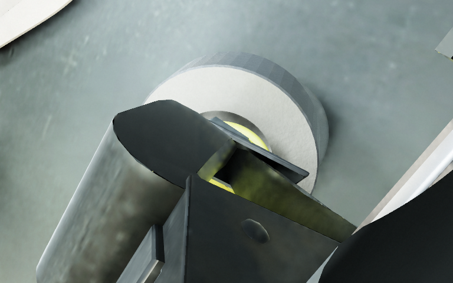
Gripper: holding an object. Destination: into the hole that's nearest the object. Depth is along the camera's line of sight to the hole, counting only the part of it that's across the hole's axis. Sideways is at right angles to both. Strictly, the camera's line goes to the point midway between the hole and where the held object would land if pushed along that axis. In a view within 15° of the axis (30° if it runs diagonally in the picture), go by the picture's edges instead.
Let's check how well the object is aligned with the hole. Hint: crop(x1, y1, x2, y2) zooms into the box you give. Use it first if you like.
crop(120, 70, 330, 280)
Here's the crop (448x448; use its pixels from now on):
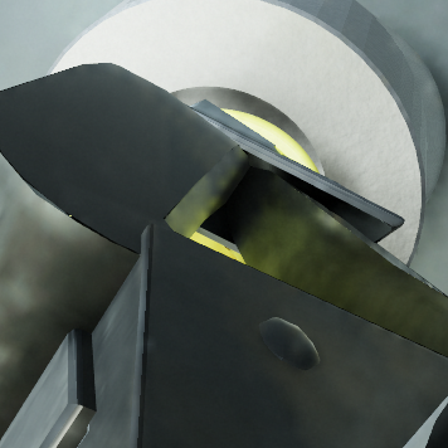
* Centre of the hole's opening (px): [215, 192]
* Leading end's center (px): [221, 216]
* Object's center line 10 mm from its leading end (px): [206, 239]
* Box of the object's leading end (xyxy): [115, 107, 332, 318]
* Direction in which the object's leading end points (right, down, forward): [0.21, -0.28, 0.94]
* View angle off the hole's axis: 28°
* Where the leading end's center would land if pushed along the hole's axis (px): [233, 191]
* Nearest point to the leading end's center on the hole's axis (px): [203, 217]
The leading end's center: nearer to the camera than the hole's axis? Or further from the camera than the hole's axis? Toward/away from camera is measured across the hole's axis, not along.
Nearer
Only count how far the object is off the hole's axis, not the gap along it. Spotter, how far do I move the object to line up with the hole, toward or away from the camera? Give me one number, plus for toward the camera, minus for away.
-1.6 mm
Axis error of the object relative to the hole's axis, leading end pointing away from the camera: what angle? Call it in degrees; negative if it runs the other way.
5
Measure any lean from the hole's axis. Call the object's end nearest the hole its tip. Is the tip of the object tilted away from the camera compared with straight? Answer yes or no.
yes
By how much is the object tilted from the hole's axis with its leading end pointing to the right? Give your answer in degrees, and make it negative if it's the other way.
3
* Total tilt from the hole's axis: 6°
